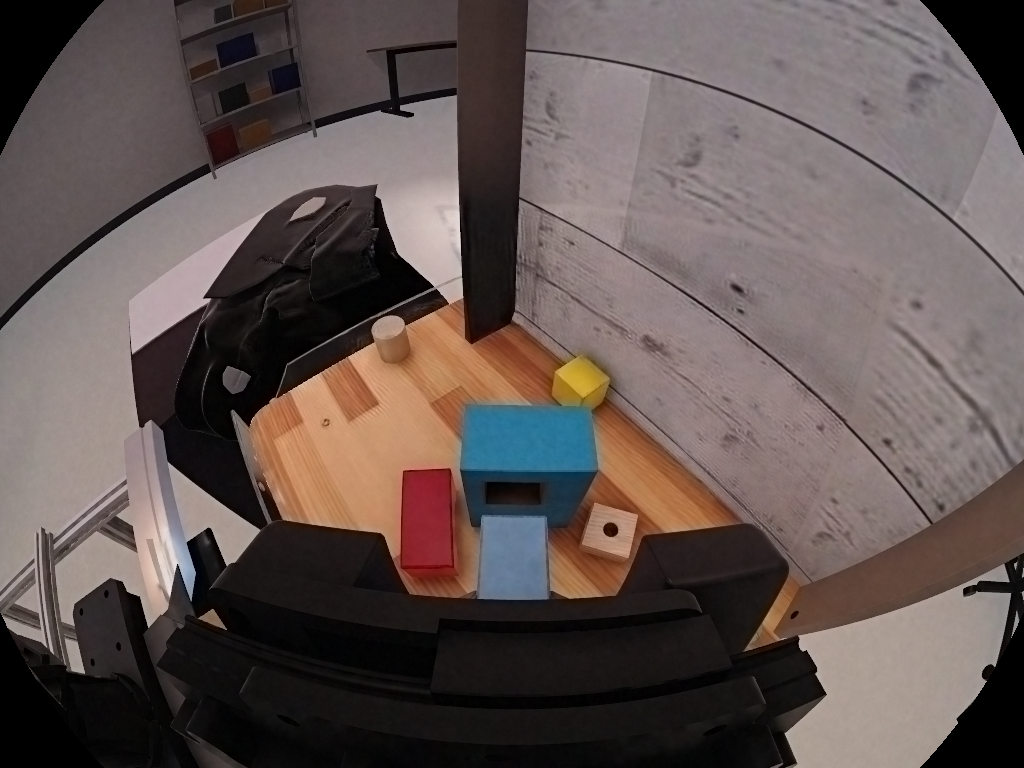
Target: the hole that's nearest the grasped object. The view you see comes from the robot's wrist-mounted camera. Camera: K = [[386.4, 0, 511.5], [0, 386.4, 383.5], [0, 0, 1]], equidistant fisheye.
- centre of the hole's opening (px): (514, 494)
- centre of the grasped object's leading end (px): (513, 529)
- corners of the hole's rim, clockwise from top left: (484, 481), (546, 482), (540, 504), (485, 503)
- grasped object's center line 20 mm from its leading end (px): (513, 570)
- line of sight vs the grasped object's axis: 60.8°
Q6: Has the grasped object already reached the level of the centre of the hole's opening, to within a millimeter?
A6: no
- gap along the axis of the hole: 20 mm
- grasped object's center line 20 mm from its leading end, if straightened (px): (513, 572)
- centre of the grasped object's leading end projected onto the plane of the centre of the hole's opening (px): (513, 488)
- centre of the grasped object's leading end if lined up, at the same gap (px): (514, 533)
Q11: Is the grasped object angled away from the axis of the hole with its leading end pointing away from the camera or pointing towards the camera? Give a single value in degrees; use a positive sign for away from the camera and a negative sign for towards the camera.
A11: 12.5
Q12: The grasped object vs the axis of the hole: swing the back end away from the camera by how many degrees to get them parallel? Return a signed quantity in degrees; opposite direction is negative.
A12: 12.5
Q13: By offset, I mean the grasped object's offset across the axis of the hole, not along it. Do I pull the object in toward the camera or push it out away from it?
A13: Push it out away from the camera, 7 mm.
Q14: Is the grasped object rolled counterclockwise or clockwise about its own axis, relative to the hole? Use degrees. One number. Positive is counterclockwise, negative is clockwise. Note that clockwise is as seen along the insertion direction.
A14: 1.0
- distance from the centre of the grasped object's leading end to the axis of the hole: 7 mm
